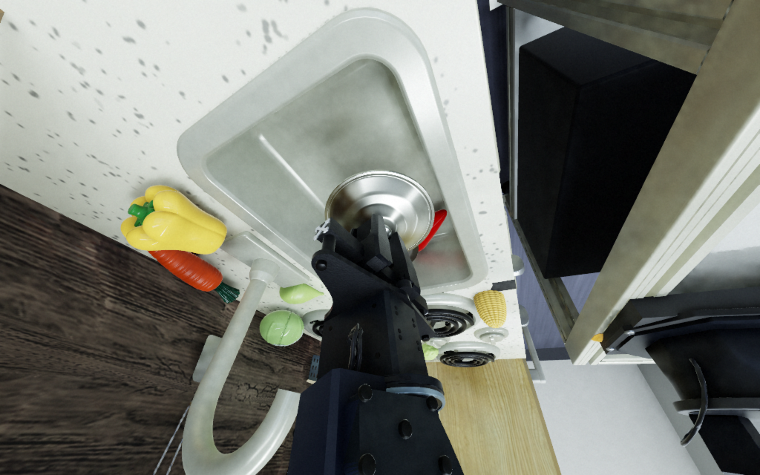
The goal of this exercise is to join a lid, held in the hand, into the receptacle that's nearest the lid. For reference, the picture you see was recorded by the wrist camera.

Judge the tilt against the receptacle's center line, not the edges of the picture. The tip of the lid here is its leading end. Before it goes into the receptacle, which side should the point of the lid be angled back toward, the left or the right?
It should be angled back toward the right.
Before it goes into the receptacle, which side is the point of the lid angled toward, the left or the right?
It's angled toward the left.
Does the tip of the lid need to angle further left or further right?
Further right
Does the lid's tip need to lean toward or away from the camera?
It needs to lean toward the camera.
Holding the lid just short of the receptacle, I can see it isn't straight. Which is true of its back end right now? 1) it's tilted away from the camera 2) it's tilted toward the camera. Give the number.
2
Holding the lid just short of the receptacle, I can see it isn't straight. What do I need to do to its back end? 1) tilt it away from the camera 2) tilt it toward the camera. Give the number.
1
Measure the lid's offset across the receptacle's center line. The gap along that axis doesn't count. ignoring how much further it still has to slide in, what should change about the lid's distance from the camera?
make it farther
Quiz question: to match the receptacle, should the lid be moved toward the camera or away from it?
Away from it
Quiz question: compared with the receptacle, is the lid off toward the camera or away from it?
Toward it
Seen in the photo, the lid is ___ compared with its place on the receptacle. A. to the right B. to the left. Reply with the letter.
A
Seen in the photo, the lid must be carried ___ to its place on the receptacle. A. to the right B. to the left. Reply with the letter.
B
